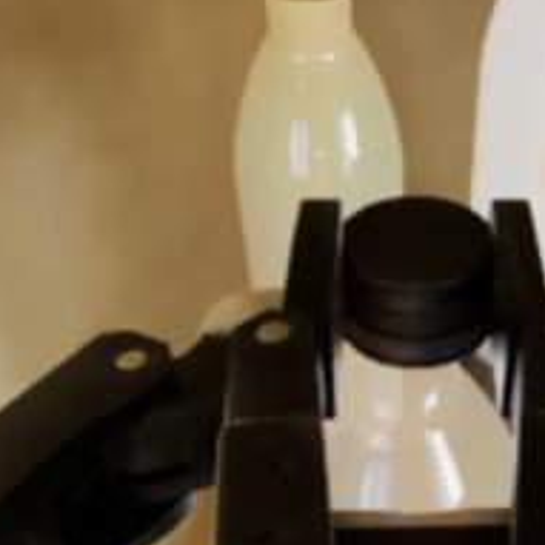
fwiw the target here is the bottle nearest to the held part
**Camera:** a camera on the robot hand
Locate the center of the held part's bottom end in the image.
[416, 317]
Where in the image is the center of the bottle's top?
[398, 323]
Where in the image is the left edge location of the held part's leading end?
[338, 317]
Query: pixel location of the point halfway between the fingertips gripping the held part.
[416, 244]
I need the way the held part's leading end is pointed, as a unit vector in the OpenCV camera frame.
[-0.04, 0.81, 0.58]
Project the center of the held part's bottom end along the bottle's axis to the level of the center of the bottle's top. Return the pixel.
[415, 329]
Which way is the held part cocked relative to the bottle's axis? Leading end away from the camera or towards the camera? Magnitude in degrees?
towards, 7 degrees
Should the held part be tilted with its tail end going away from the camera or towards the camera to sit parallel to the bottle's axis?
towards
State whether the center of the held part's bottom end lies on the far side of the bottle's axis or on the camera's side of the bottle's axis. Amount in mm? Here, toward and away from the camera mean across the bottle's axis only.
camera's side, 1.8 mm
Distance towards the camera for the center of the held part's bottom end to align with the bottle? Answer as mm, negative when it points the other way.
-1.8
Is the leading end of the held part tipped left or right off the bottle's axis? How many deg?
right, 1 degree
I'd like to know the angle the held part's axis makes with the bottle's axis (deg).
7 degrees
